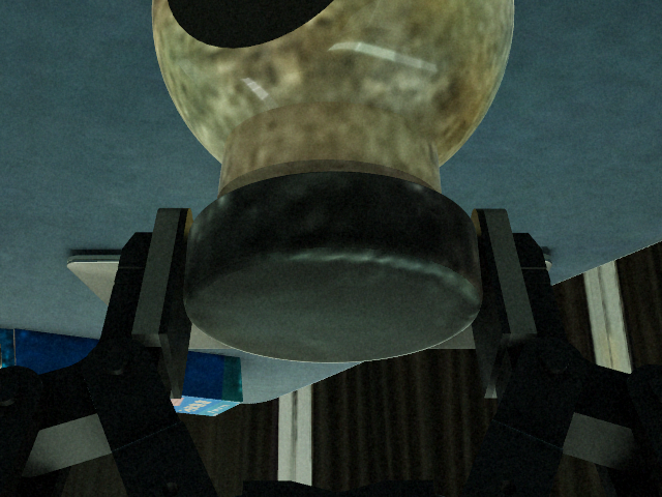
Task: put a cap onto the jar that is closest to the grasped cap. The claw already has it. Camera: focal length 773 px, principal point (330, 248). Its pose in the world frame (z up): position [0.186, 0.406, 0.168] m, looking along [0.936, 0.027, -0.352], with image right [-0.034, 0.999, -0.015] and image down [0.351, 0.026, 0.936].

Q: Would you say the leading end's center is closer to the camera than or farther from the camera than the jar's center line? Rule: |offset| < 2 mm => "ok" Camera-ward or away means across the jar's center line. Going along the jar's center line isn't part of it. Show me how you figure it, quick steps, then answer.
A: Leading end at (332, 248), jar at (329, 211)
Gap along the axis ≈ 12.3 mm
Pushed straight on, it lands at (333, 198)
Its miss has a component of 12.2 px closer to the camera
Scale that way ≈ 1.71 px/mm
Offset = 12.2 / 1.71 = 7.1 mm
So: closer
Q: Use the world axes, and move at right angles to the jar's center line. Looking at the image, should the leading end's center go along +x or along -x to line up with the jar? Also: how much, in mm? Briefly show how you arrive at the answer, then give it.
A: Move right ≈ -0.7 mm, along [-0.03, 1.00, 0.00]
Move farther from the camera ≈ 7.1 mm, along [1.00, 0.03, 0.00]
x: -0.7 × -0.03 + 7.1 × 1.0 = 7.1 mm
So: 7.1 mm +x
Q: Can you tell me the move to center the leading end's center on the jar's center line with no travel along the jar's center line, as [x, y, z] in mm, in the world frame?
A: [7.2, -0.5, 0.0]
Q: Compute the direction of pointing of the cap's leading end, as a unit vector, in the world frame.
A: [0.12, -0.02, -0.99]
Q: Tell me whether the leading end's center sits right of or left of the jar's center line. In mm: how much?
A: 0.7 mm right
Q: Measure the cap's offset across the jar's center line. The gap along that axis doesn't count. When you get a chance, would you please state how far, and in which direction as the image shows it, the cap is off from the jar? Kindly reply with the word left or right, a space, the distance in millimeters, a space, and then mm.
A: right 0.7 mm
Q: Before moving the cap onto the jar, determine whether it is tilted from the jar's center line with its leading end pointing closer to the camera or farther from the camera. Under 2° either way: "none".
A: farther
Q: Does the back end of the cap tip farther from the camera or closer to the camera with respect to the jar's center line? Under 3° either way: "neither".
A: closer
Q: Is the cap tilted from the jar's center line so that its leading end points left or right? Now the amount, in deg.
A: 1° left
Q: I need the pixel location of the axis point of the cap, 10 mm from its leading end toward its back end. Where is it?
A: (332, 288)
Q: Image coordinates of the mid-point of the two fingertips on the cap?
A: (331, 239)
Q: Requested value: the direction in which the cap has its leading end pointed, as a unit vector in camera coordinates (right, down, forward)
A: [-0.01, -0.89, 0.46]
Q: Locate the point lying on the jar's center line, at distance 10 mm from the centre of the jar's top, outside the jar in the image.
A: (329, 249)
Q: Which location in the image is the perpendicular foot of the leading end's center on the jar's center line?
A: (329, 259)
